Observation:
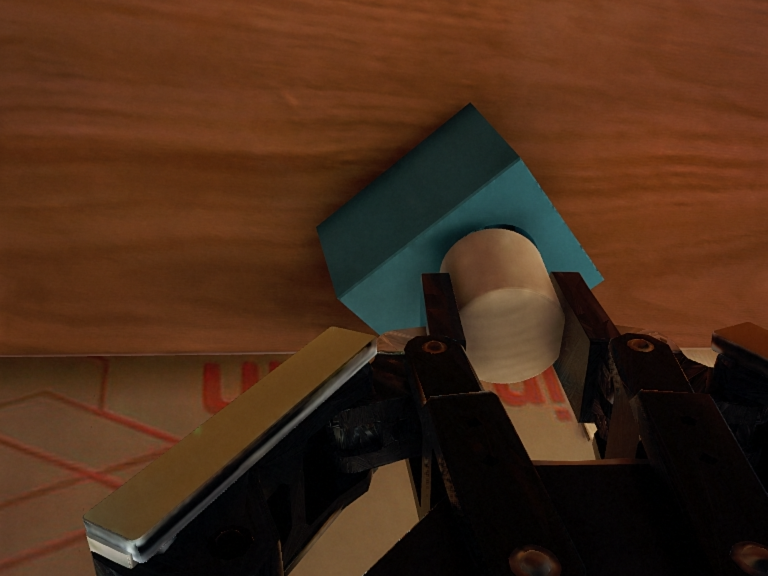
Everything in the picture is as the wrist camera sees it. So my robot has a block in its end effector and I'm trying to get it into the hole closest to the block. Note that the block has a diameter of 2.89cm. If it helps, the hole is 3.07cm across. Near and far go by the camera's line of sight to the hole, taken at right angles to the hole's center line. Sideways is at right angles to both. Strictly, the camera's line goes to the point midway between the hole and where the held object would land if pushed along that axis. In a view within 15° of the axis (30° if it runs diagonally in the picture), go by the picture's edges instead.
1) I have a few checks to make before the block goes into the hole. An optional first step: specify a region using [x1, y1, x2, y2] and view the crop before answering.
[340, 160, 590, 410]
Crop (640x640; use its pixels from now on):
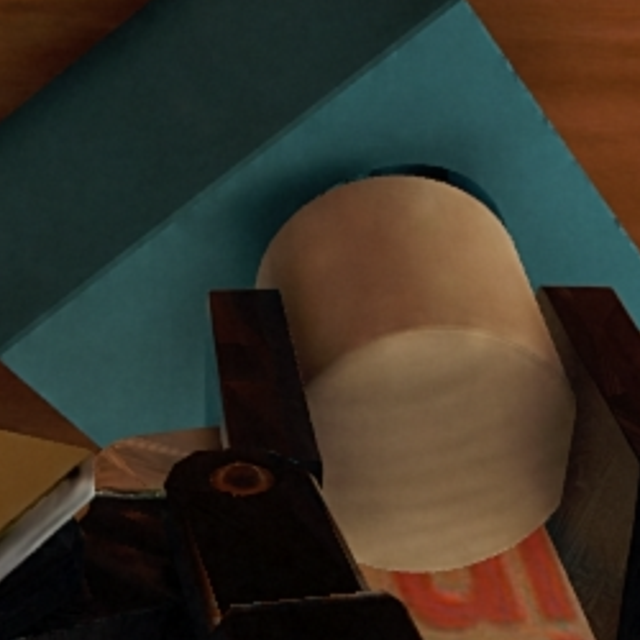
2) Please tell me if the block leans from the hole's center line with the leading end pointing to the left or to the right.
right
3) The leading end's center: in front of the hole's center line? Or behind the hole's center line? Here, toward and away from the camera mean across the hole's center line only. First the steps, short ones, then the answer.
Leading end at (386, 291), hole at (382, 280)
Gap along the axis ≈ 8.3 mm
Pushed straight in, it lands at (359, 249)
Its miss has a component of 38.4 px toward the viewer
Scale that way ≈ 6.68 px/mm
Offset = 38.4 / 6.68 = 5.7 mm
Answer: in front
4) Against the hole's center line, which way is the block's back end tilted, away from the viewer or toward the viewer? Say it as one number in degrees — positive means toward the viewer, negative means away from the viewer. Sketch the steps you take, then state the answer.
Leading end at (386, 291)
20 mm back along its center line: (414, 397)
If it were straight, that would be at (459, 407)
The difference has a component of 26.4 px toward the viewer
At about 7.1 px/mm, that's 26.4 / 7.1 = 3.7 mm
Its back end leans asin(3.7 / 20) = 11° that way, so its leading end points away from the viewer
Answer: +11
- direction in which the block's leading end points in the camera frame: [0.00, -0.54, 0.84]
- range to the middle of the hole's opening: 19.4 cm
